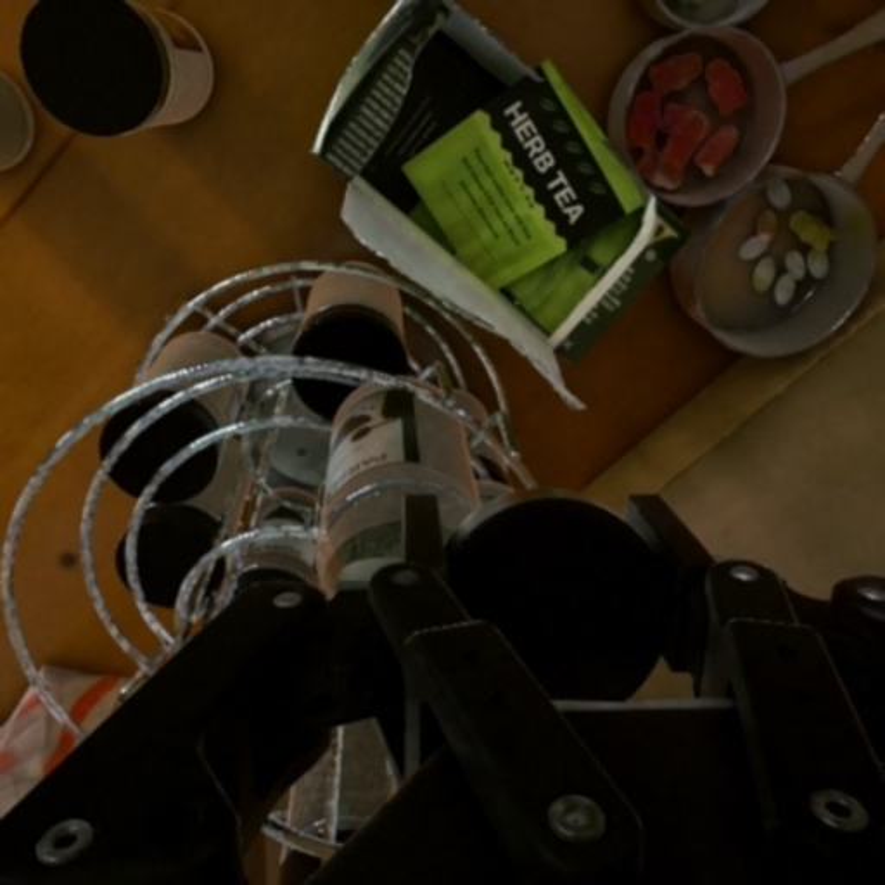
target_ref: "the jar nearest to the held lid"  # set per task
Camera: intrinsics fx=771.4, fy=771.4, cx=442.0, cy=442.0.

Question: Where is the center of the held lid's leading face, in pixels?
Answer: (541,596)
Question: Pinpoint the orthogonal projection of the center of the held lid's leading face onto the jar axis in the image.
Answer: (409,652)
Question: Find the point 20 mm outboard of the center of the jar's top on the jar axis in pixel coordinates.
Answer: (407,610)
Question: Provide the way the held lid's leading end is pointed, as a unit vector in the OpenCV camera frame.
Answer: [-0.04, -0.10, 0.99]
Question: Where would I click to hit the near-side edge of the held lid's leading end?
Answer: (523,489)
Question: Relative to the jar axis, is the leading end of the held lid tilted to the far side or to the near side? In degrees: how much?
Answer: far side, 19 degrees
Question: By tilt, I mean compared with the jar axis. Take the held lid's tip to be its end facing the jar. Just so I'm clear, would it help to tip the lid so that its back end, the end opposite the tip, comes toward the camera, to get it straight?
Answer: No
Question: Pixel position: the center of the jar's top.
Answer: (404,559)
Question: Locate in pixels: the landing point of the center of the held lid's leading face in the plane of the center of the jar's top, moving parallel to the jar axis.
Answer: (514,511)
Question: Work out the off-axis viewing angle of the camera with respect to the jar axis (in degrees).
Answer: 34 degrees
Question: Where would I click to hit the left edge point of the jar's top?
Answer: (317,575)
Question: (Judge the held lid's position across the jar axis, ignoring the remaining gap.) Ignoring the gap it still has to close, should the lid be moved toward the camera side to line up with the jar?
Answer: No
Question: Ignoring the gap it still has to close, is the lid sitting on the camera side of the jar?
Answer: Yes
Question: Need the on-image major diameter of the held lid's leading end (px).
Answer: 221 px
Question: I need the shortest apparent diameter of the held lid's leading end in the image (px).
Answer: 213 px
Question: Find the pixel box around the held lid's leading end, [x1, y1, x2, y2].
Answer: [431, 488, 650, 702]
